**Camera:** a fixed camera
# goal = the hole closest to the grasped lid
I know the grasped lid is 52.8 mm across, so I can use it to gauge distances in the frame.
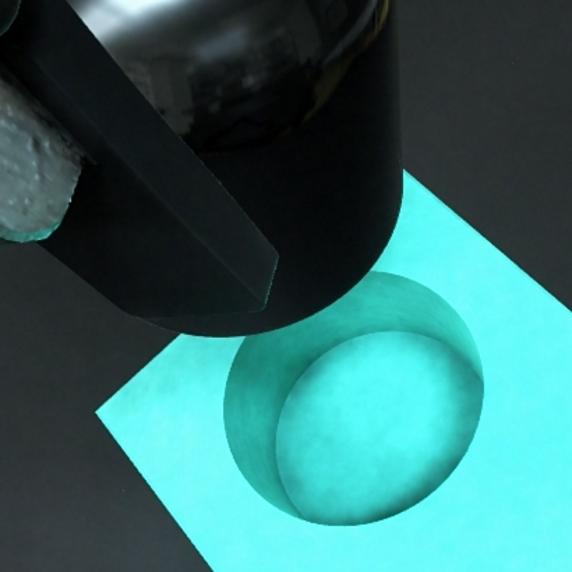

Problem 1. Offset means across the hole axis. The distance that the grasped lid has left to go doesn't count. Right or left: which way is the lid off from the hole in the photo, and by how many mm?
Left, 7.8 mm
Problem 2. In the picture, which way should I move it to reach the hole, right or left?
right
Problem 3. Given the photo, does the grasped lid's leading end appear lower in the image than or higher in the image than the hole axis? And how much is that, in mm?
Higher, 20.9 mm
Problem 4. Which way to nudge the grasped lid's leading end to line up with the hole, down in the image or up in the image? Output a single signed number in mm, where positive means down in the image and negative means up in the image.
20.9
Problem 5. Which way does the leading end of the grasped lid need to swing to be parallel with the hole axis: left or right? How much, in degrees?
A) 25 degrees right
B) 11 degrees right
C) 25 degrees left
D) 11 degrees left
B
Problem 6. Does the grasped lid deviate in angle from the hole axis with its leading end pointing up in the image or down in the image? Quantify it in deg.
Down, 3 degrees
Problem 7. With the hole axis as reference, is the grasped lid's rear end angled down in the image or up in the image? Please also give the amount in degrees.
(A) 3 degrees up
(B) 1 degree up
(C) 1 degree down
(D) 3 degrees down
A
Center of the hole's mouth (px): [348, 392]
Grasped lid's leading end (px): [235, 187]
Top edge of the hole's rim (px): [349, 271]
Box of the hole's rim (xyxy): [223, 270, 483, 526]
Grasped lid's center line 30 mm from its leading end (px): [178, 20]
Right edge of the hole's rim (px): [483, 381]
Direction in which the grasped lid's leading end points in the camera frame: [0.05, 0.32, 0.95]
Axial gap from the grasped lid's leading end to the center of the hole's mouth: 39.5 mm
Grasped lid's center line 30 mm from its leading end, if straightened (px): [132, 37]
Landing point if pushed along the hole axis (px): [313, 301]
